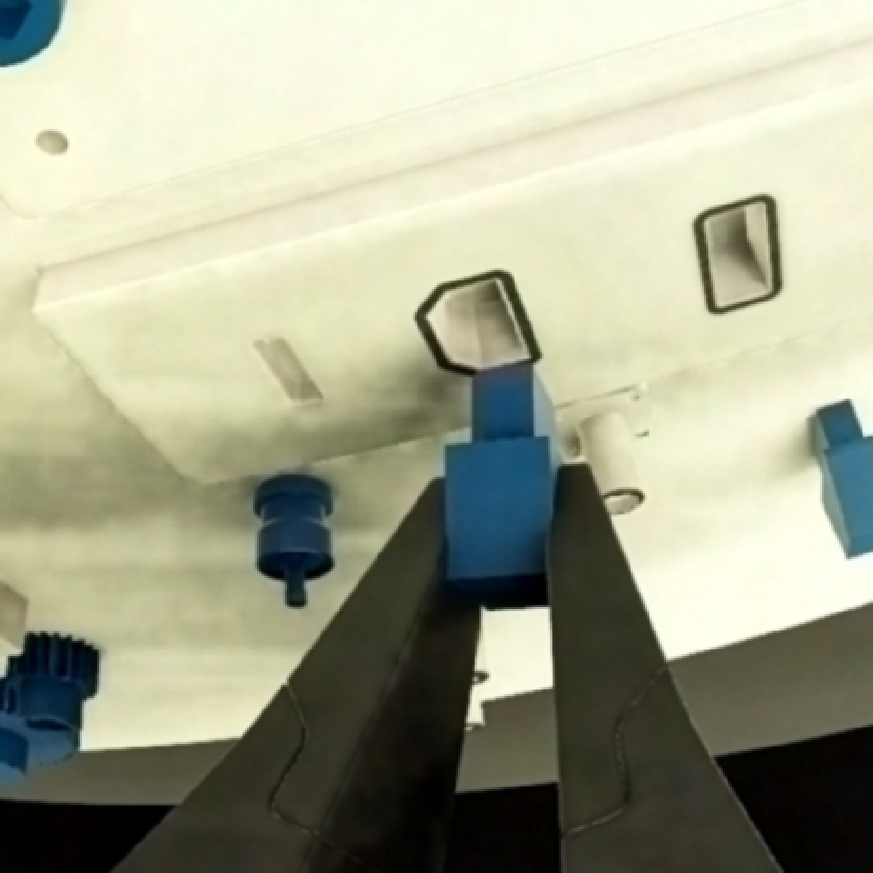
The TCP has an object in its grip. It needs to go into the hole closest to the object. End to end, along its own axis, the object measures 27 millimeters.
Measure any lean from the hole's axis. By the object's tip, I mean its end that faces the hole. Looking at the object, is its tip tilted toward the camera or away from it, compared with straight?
toward
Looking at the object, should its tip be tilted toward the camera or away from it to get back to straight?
away
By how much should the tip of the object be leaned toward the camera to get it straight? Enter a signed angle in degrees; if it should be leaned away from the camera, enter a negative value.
-12°
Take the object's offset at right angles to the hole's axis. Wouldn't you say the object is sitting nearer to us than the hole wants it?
Yes
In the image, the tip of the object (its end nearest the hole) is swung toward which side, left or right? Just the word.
right
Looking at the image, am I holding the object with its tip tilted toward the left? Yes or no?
No
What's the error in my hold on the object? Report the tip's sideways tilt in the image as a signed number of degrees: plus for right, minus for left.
8°
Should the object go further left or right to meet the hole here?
left
